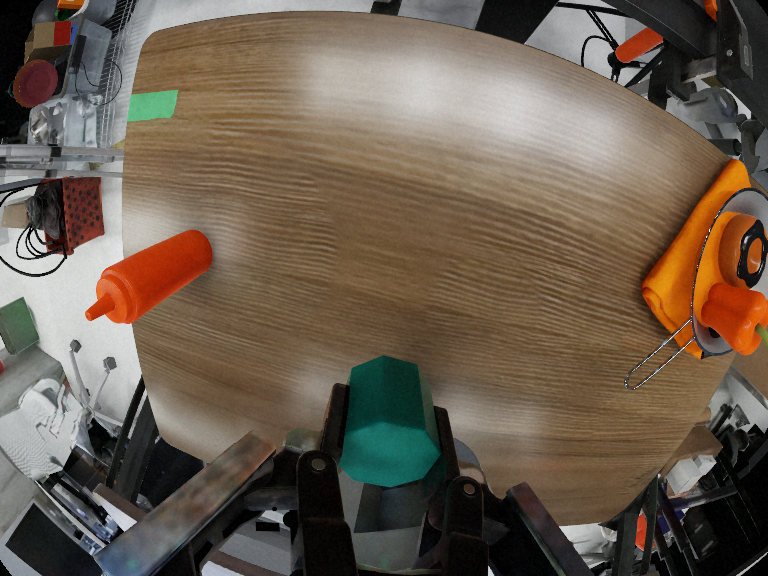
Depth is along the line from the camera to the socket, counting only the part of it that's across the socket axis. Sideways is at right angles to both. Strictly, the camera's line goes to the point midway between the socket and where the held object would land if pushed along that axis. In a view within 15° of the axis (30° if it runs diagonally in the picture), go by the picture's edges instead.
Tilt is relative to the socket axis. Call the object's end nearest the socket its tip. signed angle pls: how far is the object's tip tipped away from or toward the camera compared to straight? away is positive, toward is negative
+3°
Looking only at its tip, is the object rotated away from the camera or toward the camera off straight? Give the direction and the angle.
Away from the camera, 3°
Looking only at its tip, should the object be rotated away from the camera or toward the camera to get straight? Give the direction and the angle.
Toward the camera, 3°
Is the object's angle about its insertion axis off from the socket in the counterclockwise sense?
Yes.
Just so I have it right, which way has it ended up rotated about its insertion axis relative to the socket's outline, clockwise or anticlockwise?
Anticlockwise
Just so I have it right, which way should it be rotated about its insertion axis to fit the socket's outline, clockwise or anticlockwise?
Clockwise
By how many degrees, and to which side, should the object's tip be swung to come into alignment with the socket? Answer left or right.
3 degrees, left
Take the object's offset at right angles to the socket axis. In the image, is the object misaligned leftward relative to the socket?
No
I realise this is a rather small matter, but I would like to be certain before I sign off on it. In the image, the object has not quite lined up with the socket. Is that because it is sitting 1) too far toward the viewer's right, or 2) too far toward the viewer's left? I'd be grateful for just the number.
1
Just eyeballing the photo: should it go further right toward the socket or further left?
It should go further left.
